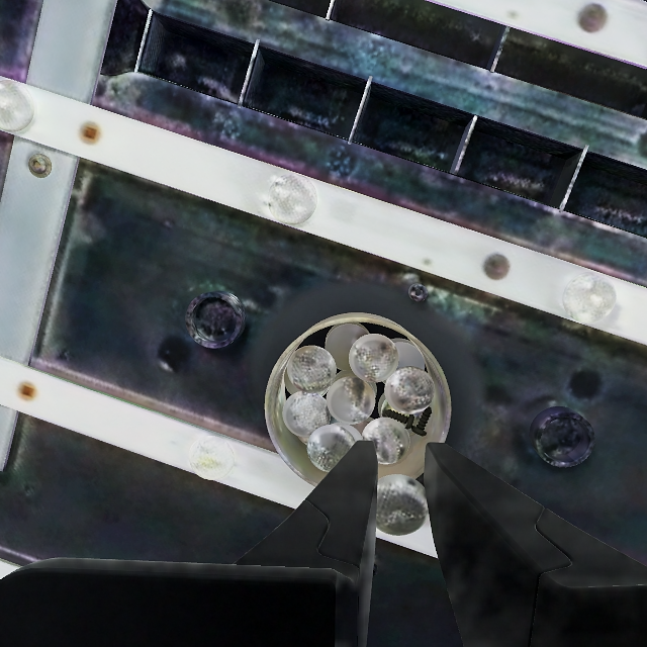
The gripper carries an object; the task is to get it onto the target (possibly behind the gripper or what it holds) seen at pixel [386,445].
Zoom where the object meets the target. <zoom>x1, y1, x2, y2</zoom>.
<zoom>350, 410, 510, 570</zoom>
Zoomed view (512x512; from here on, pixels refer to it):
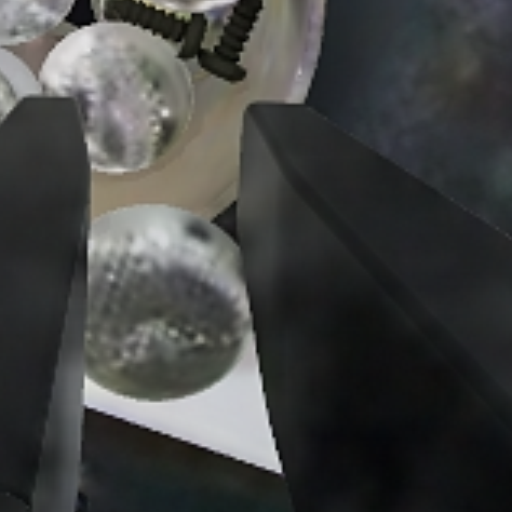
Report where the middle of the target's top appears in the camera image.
(116, 110)
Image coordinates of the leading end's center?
(151, 295)
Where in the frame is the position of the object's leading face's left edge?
(47, 307)
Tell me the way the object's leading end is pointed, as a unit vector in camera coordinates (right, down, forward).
[0.07, -0.22, 0.97]
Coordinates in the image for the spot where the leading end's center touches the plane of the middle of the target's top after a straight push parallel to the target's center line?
(121, 112)
